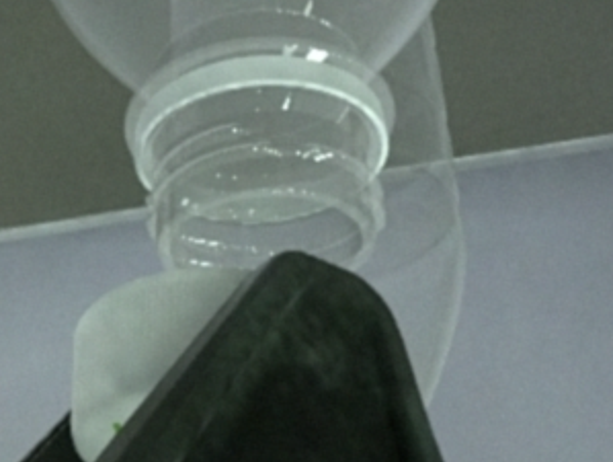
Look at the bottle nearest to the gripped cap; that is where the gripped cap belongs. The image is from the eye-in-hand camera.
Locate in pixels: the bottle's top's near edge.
(264, 189)
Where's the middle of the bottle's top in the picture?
(265, 248)
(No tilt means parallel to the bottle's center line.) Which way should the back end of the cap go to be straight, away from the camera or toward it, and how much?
Away from the camera, 7 degrees.
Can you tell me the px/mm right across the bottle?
8.8
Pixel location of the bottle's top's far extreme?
(265, 298)
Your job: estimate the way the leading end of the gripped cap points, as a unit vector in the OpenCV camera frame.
[0.05, -0.81, 0.59]
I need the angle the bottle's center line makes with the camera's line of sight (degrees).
60°
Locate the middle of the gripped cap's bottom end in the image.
(212, 346)
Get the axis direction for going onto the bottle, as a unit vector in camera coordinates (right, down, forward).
[0.03, -0.87, 0.49]
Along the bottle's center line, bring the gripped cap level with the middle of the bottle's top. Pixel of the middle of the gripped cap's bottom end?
(209, 249)
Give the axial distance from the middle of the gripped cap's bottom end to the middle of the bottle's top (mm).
12.2 mm
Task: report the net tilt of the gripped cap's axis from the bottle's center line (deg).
7°
